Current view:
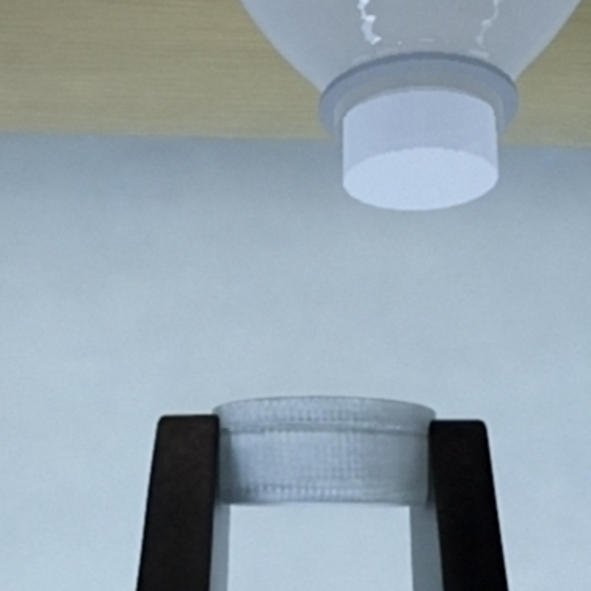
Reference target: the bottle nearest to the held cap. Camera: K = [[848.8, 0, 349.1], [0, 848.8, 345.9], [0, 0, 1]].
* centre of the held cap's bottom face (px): [324, 412]
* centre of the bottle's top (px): [420, 182]
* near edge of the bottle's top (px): [423, 148]
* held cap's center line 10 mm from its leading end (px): [323, 492]
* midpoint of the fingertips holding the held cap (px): [323, 456]
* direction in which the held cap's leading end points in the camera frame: [0.00, -0.98, 0.21]
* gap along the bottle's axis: 34 mm
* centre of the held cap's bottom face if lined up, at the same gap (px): [427, 419]
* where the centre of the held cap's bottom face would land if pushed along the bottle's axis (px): [323, 159]
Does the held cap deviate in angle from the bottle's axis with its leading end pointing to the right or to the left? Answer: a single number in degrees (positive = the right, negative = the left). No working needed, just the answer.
+1.0
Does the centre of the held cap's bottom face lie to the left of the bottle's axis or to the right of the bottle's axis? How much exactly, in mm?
left, 13 mm
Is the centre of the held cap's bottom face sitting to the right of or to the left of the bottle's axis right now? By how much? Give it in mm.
left, 13 mm
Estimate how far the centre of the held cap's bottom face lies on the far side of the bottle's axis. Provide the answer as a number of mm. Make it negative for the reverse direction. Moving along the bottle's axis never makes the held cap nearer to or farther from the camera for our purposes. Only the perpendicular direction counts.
-9
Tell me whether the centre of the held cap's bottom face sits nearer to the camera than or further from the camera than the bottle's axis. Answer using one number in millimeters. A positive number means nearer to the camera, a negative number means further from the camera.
+9
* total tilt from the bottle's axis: 1.1°
